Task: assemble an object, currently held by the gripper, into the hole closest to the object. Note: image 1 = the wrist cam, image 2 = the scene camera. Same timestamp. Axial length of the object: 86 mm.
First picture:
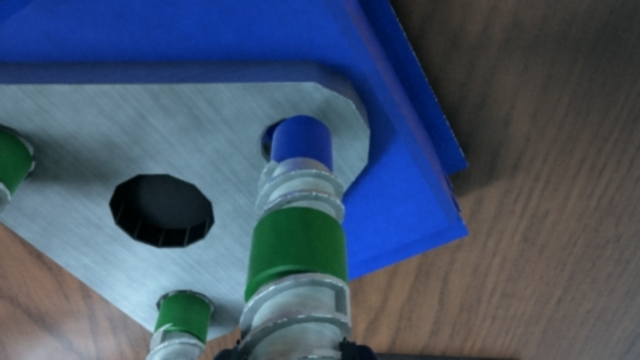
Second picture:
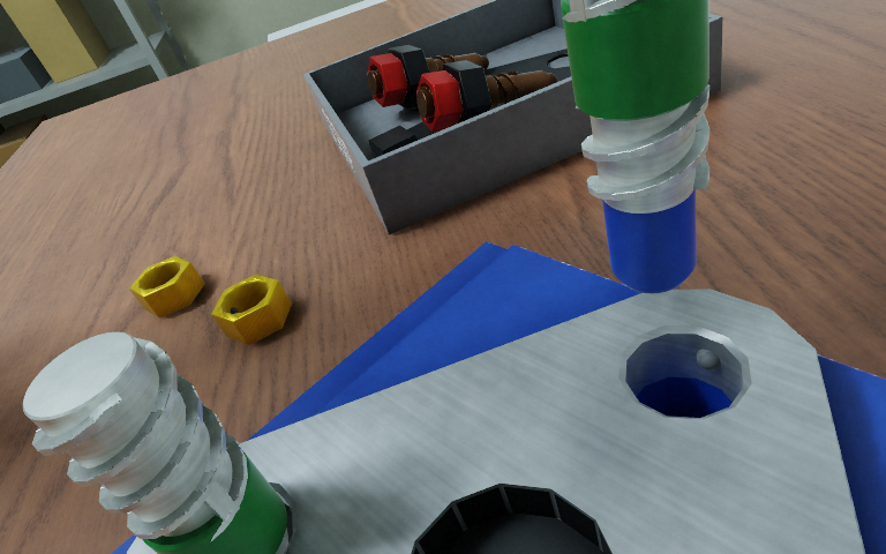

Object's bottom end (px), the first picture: x=302, y=134
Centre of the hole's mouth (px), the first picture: x=294, y=149
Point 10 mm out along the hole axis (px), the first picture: x=294, y=169
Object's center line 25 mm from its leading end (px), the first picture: x=300, y=196
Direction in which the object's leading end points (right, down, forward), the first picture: [-0.01, -0.65, 0.76]
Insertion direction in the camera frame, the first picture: [-0.03, -0.63, 0.77]
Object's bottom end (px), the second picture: x=653, y=272
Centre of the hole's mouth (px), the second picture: x=682, y=368
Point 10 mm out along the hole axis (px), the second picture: x=681, y=332
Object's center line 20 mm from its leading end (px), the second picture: x=647, y=188
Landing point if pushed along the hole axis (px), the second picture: x=656, y=318
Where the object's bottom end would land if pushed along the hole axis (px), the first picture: x=302, y=109
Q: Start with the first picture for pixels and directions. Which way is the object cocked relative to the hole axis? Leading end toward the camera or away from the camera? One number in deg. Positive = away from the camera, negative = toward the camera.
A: -1.0
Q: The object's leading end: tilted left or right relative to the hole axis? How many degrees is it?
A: 1.5 deg right
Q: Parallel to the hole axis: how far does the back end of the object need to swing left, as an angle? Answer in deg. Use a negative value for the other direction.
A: -1.5
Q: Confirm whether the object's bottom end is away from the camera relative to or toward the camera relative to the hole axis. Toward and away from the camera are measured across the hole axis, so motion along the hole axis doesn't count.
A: Toward
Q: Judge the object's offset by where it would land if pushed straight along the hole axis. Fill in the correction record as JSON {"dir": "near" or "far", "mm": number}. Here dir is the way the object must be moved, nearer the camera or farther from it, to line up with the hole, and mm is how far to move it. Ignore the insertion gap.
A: {"dir": "far", "mm": 14}
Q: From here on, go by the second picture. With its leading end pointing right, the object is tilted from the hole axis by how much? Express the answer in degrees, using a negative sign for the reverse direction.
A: 0.8
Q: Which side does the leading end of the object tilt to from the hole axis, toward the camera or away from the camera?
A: Away
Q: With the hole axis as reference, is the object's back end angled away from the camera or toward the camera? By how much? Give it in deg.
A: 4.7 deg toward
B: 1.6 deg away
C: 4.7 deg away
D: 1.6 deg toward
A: D
